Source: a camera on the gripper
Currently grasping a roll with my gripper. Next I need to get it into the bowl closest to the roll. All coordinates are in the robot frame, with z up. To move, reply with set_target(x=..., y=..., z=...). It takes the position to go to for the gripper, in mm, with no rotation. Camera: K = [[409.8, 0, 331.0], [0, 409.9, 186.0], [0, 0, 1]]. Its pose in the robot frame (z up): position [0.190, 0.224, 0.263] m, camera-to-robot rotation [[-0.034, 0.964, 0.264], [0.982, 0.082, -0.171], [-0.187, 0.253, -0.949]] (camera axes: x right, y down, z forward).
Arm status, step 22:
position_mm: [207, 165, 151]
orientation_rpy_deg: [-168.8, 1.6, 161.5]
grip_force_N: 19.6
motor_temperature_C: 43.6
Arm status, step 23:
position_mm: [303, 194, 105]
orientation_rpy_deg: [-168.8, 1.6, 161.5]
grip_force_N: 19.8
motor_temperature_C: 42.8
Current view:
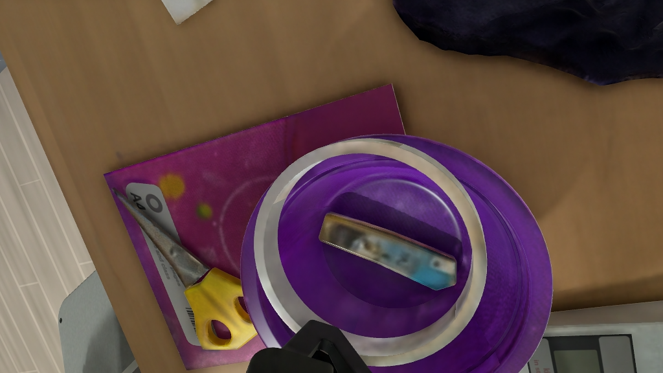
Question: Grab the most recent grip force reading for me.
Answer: 19.8 N
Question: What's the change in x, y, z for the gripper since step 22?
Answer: [96, 29, -46]
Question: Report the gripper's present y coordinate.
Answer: 194 mm
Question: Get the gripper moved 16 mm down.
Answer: set_target(x=303, y=194, z=89)
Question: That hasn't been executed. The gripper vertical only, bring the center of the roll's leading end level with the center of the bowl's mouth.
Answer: set_target(x=303, y=194, z=80)
